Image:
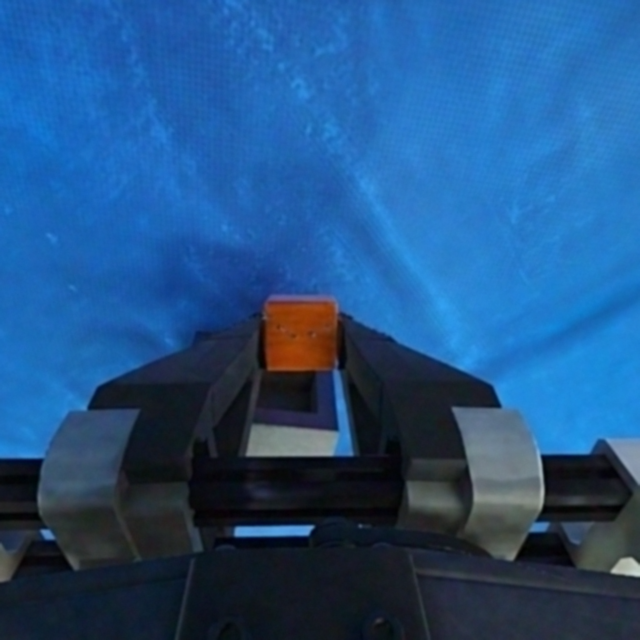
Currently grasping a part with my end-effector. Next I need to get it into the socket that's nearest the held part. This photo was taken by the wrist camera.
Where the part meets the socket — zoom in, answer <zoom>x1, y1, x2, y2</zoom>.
<zoom>170, 250, 400, 480</zoom>
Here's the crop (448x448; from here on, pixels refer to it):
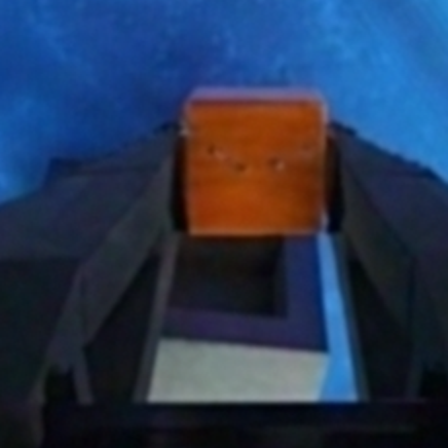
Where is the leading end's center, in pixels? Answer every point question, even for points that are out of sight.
[255, 218]
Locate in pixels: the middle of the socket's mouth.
[225, 267]
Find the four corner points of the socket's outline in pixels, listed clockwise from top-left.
[169, 220], [284, 234], [288, 319], [158, 306]
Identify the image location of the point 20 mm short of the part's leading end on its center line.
[255, 117]
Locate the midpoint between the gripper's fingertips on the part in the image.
[255, 157]
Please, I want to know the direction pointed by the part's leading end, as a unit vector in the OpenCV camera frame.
[-0.01, 0.99, 0.15]
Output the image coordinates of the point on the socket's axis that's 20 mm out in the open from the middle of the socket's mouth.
[239, 196]
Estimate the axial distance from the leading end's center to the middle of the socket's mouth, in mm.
21 mm
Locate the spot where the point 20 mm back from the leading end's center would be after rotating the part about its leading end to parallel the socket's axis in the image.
[272, 135]
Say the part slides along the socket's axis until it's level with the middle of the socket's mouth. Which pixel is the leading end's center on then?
[239, 293]
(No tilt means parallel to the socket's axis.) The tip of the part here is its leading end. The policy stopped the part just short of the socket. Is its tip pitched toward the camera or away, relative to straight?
Its tip is pitched toward the camera.
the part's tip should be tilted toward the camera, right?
no
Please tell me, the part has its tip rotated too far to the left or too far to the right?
Too far to the right.
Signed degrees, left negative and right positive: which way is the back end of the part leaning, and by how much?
-11°
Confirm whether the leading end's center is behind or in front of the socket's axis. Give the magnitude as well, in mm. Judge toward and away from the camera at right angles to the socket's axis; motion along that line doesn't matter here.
In front, 7 mm
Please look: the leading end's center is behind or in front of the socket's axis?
In front
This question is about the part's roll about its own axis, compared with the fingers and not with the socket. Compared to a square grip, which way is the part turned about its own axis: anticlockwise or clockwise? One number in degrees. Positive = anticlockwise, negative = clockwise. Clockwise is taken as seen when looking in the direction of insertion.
0
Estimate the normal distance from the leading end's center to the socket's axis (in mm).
8 mm
